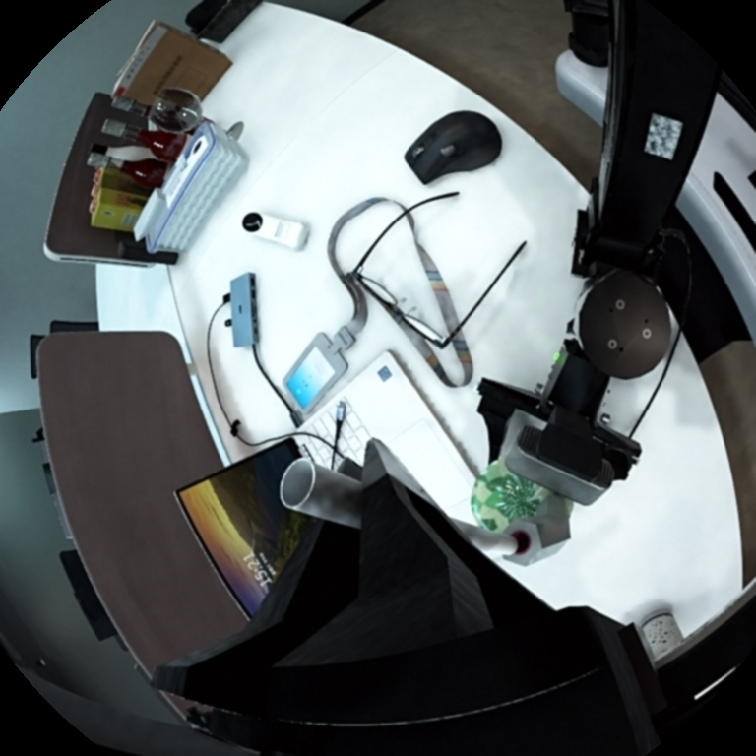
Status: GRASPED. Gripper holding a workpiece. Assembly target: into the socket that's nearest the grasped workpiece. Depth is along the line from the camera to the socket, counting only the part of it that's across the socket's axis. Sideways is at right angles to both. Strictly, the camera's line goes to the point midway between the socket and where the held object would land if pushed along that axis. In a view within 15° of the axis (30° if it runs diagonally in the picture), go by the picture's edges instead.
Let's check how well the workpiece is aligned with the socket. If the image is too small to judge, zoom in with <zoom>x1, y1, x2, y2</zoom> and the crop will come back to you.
<zoom>430, 490, 530, 590</zoom>
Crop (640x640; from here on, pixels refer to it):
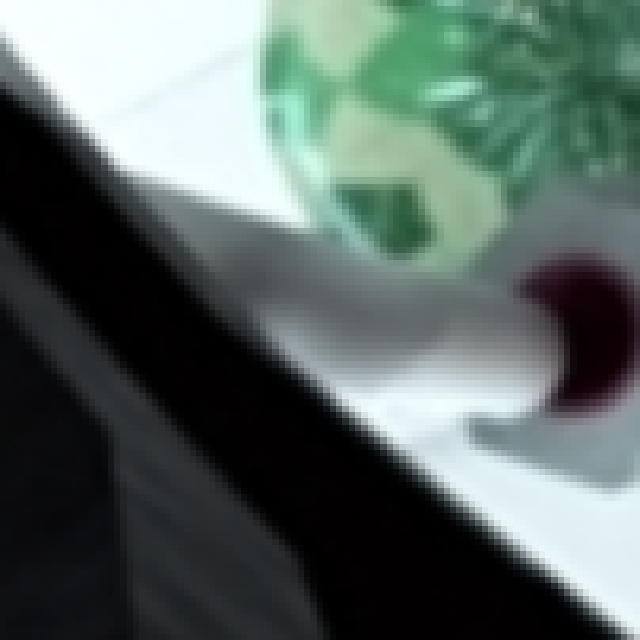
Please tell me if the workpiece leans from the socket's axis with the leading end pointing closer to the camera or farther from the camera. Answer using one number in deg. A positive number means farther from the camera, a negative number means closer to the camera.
+13
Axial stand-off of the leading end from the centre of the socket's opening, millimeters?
3.9 mm
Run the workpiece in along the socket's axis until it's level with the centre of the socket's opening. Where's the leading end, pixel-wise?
(526, 352)
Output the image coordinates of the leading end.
(507, 356)
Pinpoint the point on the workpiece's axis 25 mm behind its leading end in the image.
(425, 339)
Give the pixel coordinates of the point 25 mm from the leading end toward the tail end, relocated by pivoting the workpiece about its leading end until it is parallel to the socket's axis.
(366, 386)
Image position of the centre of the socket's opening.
(574, 337)
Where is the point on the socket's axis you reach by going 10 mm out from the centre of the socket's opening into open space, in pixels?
(526, 348)
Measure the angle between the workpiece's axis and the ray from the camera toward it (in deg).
16
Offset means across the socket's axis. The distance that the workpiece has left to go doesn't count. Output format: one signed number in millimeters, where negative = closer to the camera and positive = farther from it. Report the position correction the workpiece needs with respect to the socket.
-5.3
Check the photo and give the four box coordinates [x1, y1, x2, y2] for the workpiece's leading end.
[449, 297, 565, 415]
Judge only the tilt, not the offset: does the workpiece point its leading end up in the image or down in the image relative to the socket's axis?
down
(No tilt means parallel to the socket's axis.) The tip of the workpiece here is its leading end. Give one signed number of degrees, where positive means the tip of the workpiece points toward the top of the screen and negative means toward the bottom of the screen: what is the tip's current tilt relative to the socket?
-7
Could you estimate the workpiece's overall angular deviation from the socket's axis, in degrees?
15
